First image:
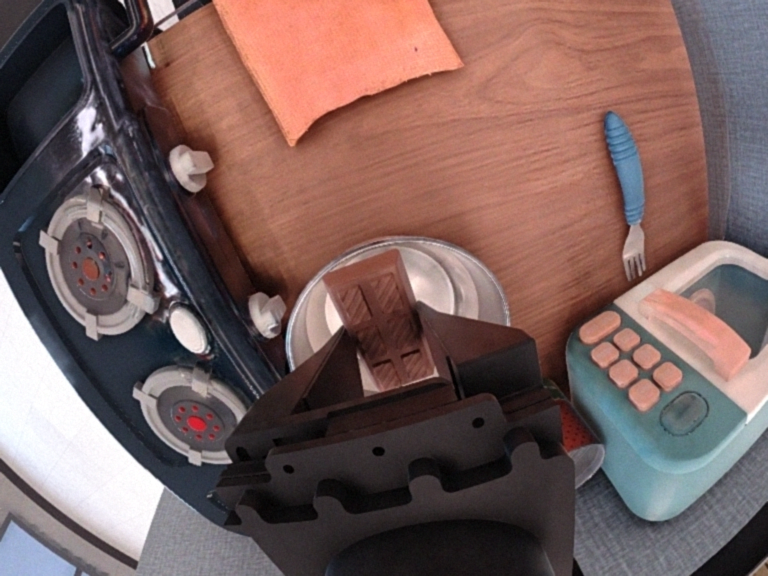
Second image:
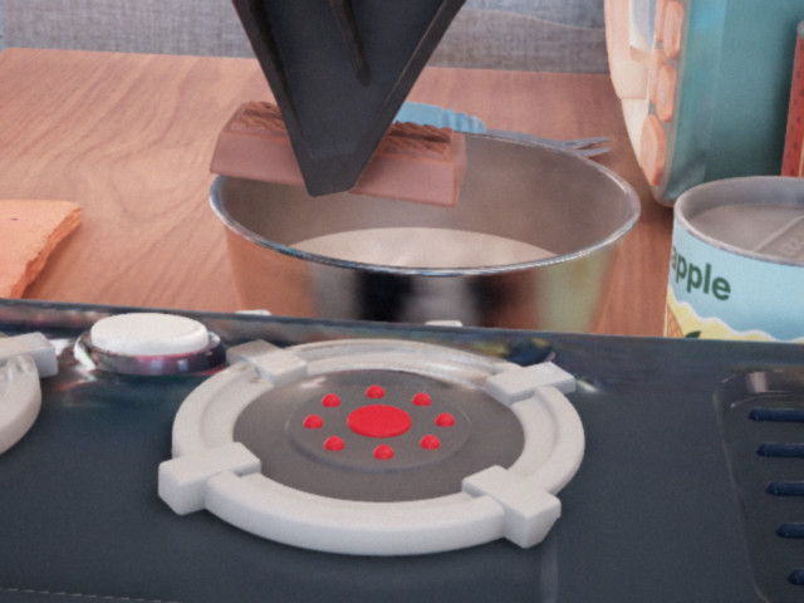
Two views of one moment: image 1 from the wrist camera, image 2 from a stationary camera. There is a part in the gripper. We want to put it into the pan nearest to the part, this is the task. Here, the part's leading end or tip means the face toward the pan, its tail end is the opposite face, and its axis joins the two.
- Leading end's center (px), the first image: (384, 323)
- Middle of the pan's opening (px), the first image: (403, 352)
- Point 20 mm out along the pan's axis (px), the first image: (410, 375)
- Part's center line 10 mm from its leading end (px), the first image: (386, 335)
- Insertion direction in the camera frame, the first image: [-0.11, -0.39, 0.91]
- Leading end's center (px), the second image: (340, 170)
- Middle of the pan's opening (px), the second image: (424, 190)
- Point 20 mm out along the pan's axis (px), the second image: (427, 121)
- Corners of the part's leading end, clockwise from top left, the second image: (235, 133), (467, 167), (454, 209), (207, 173)
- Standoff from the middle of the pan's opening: 5.6 mm
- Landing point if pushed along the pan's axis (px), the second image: (340, 189)
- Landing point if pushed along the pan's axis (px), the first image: (382, 317)
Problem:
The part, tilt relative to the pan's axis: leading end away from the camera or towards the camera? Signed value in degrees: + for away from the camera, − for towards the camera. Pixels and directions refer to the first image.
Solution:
-4.8
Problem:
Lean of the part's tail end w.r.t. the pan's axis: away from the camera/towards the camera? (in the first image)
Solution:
Away
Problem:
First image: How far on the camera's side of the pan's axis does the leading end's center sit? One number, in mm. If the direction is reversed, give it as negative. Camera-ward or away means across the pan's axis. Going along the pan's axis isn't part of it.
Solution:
22.6
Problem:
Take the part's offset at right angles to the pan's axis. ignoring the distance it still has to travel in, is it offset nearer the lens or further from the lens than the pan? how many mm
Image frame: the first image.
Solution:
nearer the lens, 22.6 mm
